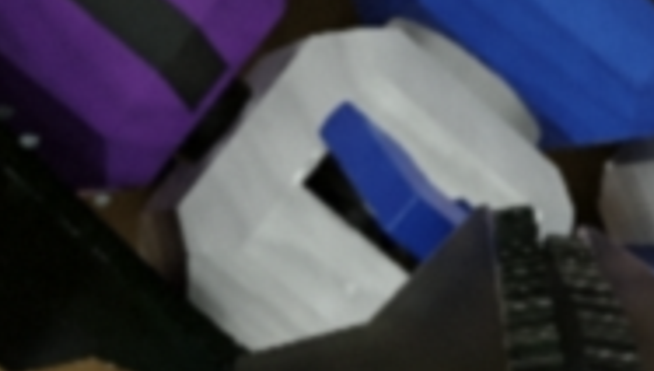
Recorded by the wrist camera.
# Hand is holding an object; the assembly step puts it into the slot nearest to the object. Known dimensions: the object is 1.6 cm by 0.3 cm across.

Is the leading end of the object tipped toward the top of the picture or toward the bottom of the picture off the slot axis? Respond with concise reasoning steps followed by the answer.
Leading end at [408, 175]
10 mm back along its center line: [445, 223]
If it were straight, that would be at [453, 169]
The difference has a component of 53.8 px toward the bottom of the picture
At about 15.83 px/mm, that's 53.8 / 15.83 = 3.4 mm
Its tail end leans asin(3.4 / 10) = 20° that way, so its leading end points toward the top of the picture
Answer: up
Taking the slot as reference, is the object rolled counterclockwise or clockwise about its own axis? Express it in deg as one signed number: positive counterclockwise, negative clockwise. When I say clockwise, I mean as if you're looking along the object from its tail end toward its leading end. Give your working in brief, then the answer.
Across its leading end, its midline runs from [398, 186] to [418, 163]
Matched to the slot, that would run from [397, 186] to [418, 163]
So it's rolled about 2° counterclockwise
Answer: +2
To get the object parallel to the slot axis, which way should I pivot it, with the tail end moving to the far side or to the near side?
far side
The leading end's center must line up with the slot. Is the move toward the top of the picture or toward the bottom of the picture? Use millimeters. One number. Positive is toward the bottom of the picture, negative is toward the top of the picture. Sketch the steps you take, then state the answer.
Leading end at [408, 175], slot at [394, 231]
Gap along the axis ≈ 31.2 mm
Pushed straight in, it lands at [297, 189]
Its miss has a component of 50.3 px toward the top of the picture
Scale that way ≈ 12.36 px/mm
Offset = 50.3 / 12.36 = 4.1 mm
Answer: +4.1
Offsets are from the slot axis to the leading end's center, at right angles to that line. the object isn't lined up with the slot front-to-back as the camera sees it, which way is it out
forward, toward the camera
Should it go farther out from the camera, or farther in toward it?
Farther out from the camera, 7.8 mm.
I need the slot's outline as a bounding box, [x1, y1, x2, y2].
[302, 147, 484, 314]
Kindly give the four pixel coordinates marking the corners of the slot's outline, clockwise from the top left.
[331, 147], [484, 277], [456, 314], [302, 184]
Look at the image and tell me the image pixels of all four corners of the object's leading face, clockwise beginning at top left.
[336, 95], [496, 228], [476, 251], [316, 119]
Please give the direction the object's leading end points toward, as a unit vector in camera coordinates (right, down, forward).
[-0.27, -0.42, 0.86]
